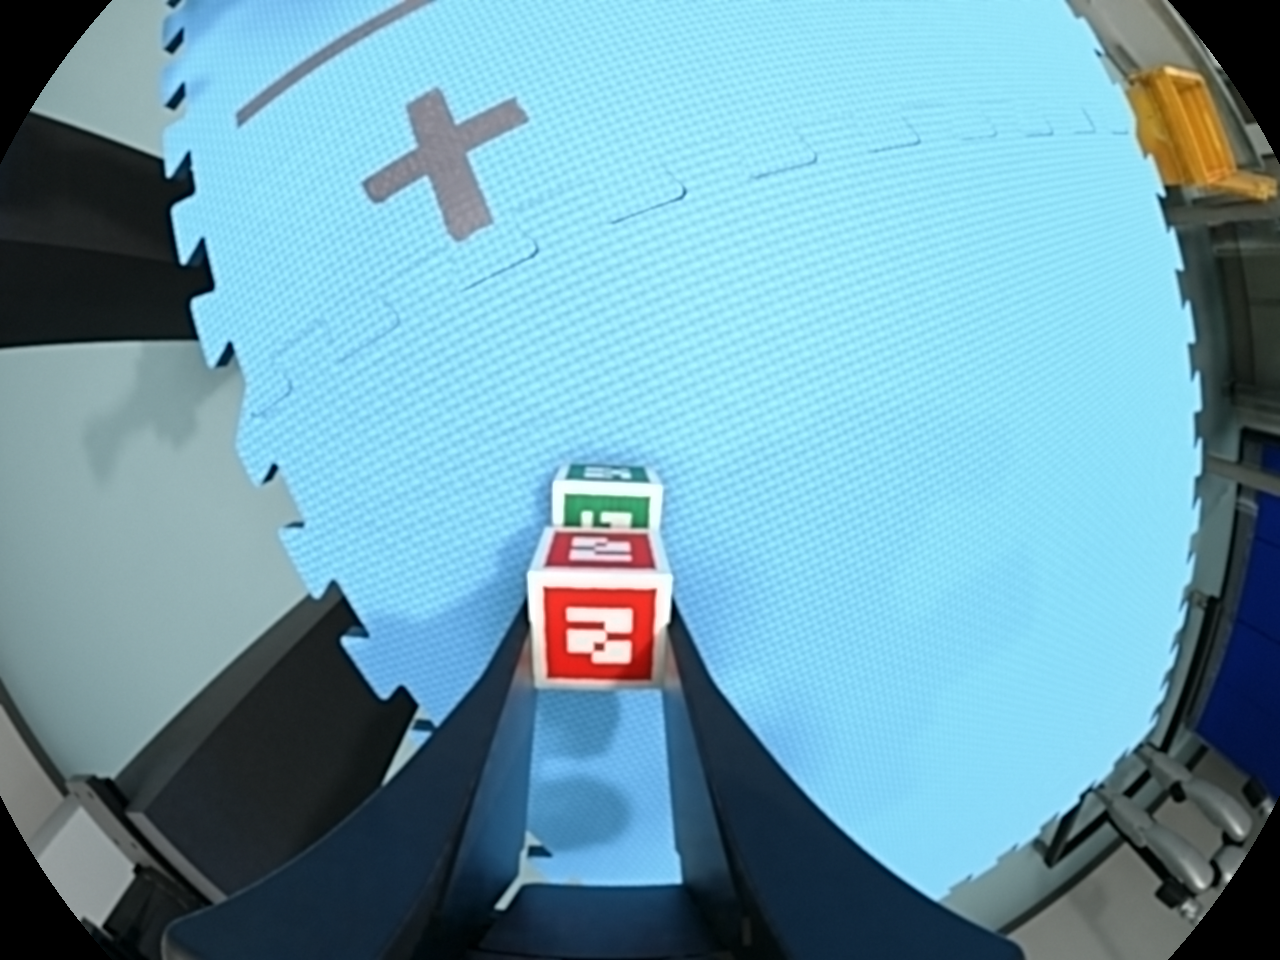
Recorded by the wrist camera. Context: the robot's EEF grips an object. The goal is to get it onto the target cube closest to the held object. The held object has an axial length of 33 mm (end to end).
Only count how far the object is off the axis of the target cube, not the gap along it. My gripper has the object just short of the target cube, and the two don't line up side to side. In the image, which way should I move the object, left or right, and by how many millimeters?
Right, 1.4 mm
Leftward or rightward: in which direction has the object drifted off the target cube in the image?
Leftward
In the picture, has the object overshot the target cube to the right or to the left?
It has overshot to the left.
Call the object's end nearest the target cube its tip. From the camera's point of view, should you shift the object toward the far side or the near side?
The near side
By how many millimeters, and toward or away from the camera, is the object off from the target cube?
11.0 mm away from the camera.
